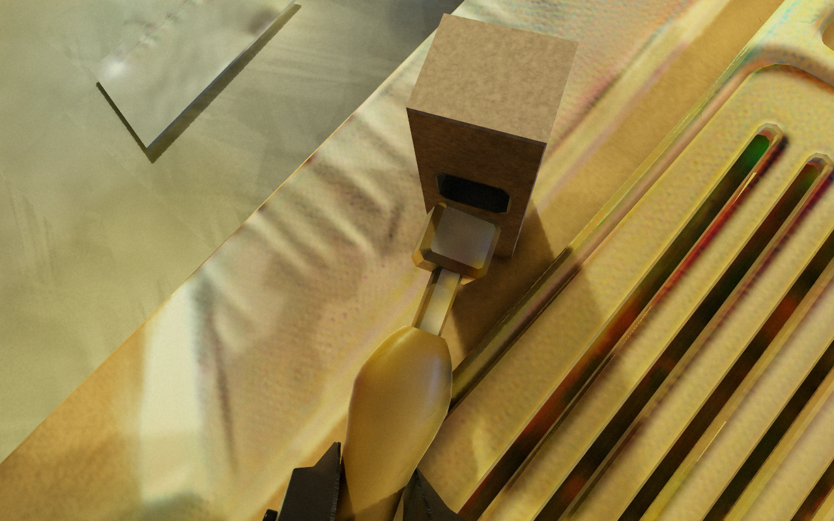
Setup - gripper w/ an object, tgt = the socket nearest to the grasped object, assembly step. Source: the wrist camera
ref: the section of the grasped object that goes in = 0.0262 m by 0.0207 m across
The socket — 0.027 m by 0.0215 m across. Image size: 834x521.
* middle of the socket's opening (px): (472, 194)
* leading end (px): (465, 215)
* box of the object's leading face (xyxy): [431, 197, 501, 231]
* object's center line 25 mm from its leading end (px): (445, 277)
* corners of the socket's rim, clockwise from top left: (436, 171), (510, 192), (505, 215), (439, 196)
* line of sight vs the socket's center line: 67°
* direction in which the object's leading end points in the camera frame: [0.32, -0.92, 0.23]
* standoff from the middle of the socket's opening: 0.0069 m
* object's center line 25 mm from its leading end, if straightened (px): (444, 276)
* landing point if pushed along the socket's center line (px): (471, 199)
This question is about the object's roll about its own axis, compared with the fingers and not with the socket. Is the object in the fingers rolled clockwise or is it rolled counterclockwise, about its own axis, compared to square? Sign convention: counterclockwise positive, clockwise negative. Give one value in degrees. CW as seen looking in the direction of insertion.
-1
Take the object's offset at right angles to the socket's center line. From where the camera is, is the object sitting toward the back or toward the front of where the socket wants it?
back
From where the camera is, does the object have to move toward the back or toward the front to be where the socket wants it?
front
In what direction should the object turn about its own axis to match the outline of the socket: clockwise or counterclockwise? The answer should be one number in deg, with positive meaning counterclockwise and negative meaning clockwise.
18
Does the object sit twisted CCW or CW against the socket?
It sits twisted 18° CW.
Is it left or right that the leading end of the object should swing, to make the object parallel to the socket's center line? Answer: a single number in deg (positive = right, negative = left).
1
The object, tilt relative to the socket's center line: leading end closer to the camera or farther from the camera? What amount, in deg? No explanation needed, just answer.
1° closer
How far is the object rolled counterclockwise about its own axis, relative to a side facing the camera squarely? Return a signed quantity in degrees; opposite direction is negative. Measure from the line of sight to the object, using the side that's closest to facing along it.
-12
